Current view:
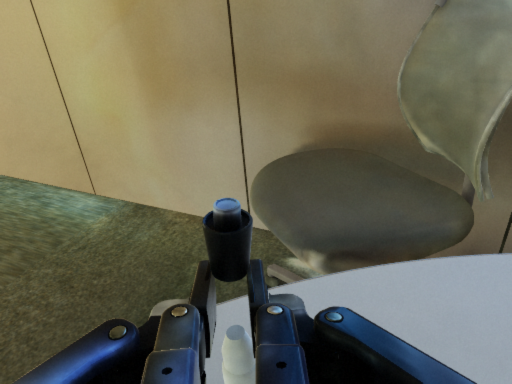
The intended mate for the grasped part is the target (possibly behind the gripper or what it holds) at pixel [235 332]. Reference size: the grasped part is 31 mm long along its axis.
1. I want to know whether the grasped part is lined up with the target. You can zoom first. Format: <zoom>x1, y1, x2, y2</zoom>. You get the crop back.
<zoom>130, 160, 310, 340</zoom>
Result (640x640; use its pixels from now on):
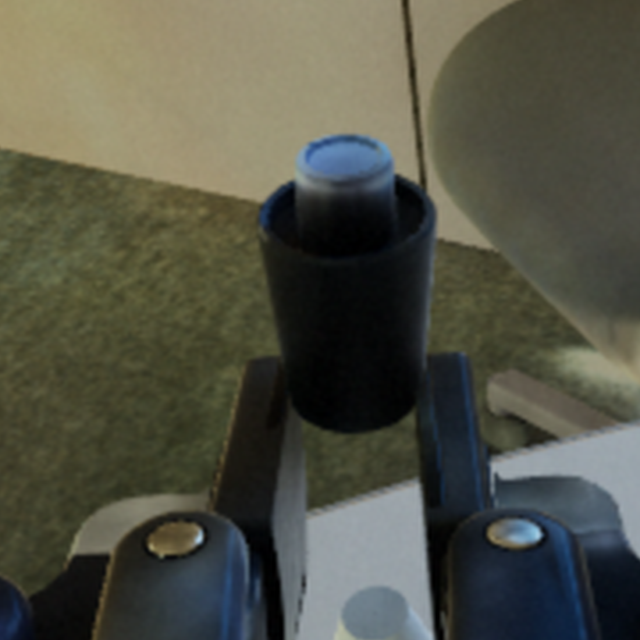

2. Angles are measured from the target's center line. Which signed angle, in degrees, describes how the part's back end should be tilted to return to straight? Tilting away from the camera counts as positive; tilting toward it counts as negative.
-2°

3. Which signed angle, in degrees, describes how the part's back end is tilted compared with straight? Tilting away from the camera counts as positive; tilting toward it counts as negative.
+2°

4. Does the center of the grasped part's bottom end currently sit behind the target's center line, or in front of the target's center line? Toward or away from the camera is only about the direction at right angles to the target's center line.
Behind

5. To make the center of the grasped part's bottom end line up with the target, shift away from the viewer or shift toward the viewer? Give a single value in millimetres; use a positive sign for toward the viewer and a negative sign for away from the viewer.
7

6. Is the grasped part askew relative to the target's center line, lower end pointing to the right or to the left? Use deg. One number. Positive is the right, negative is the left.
-4

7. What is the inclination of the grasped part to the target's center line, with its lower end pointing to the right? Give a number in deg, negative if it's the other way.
-4

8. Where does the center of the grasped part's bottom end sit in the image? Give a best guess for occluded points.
(355, 389)

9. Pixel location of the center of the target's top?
(375, 613)

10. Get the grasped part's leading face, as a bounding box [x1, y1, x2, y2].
[287, 347, 424, 435]

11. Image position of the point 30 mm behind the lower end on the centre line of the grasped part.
(344, 159)

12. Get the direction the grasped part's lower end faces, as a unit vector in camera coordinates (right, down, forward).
[0.01, 0.88, 0.47]

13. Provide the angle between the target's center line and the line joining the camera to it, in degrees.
40 deg

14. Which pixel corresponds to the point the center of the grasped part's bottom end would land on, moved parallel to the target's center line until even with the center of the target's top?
(381, 564)

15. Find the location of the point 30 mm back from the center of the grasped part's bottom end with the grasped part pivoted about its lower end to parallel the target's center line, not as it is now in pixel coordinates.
(323, 167)
